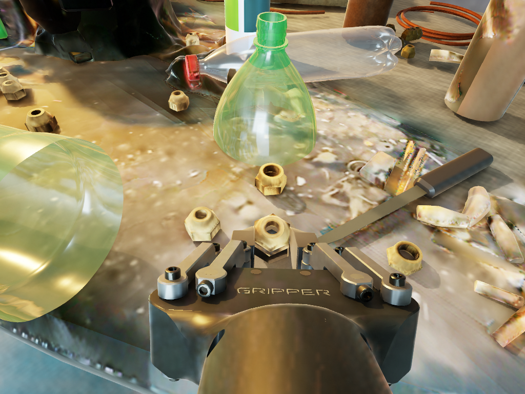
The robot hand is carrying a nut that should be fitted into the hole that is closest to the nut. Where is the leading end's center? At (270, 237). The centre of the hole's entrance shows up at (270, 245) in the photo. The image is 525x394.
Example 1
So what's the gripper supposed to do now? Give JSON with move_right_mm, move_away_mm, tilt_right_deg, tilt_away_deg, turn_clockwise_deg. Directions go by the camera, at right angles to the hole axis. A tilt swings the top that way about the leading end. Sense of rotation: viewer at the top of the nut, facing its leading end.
{"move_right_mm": 0.4, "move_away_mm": -2.9, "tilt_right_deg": -1, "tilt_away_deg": 16, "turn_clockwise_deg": 0}
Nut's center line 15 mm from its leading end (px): (271, 229)
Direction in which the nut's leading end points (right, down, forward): [-0.03, 0.46, 0.89]
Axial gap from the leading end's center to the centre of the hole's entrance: 0.006 m
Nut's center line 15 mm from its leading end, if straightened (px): (271, 224)
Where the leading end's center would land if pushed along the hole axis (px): (270, 242)
